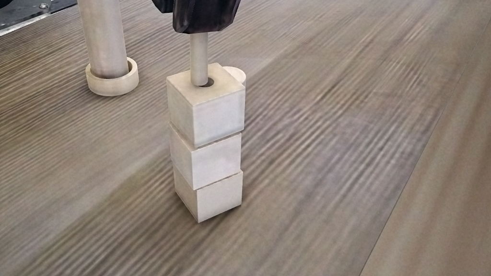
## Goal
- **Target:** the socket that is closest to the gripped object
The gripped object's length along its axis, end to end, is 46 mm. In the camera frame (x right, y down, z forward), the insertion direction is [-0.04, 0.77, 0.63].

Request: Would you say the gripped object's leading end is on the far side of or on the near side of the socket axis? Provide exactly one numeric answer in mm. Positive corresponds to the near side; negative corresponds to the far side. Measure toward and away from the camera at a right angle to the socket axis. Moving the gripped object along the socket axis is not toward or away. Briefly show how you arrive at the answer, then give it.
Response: Lower end at (199, 81), socket at (204, 81)
Gap along the axis ≈ 0.7 mm
Pushed straight in, it lands at (199, 82)
Its miss has a component of 0.7 px to the near side
Scale that way ≈ 1.08 px/mm
Offset = 0.7 / 1.08 = 0.6 mm
So: 0.6

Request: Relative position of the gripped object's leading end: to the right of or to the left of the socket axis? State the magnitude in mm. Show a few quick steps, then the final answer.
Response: Lower end at (199, 81), socket at (204, 81)
Gap along the axis ≈ 0.7 mm
Pushed straight in, it lands at (199, 82)
Its miss has a component of 5.6 px left
Scale that way ≈ 2.0 px/mm
Offset = 5.6 / 2.0 = 2.8 mm
So: left, 2.8 mm

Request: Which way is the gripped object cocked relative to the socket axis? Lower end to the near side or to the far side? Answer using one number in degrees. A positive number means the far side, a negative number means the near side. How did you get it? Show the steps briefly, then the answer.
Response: If it were straight, the gripped object would be seen about 58° from end-on
It's seen about 57° from end-on
Its back end leans 58 - 57 = 1° to the near side, so its lower end points to the far side
So: 1
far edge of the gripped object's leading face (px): (199, 76)
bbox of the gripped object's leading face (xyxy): [190, 76, 207, 86]
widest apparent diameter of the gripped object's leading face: 17 px
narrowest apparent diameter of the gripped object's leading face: 9 px
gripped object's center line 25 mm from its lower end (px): (198, 36)
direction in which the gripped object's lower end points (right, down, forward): [-0.06, 0.77, 0.64]
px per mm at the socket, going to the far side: 1.1
